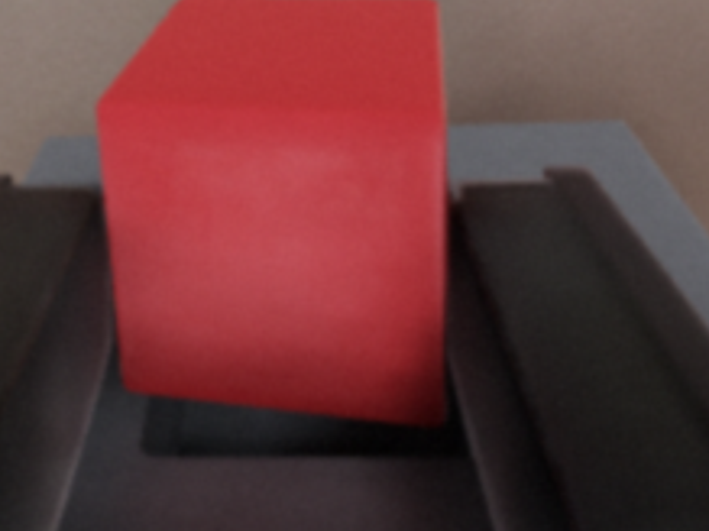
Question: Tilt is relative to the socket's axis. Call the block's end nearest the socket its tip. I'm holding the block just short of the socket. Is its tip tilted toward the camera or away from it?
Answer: Toward the camera.
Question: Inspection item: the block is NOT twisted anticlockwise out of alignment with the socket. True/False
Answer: True
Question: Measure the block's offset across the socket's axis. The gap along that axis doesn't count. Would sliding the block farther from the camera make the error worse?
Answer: Yes
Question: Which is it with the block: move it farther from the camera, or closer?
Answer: Move it closer to the camera, 2.2 mm.
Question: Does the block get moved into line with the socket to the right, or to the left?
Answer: right
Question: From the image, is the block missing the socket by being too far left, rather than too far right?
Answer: Yes
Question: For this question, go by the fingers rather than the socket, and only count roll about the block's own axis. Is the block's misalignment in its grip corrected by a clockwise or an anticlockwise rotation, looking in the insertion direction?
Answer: Anticlockwise
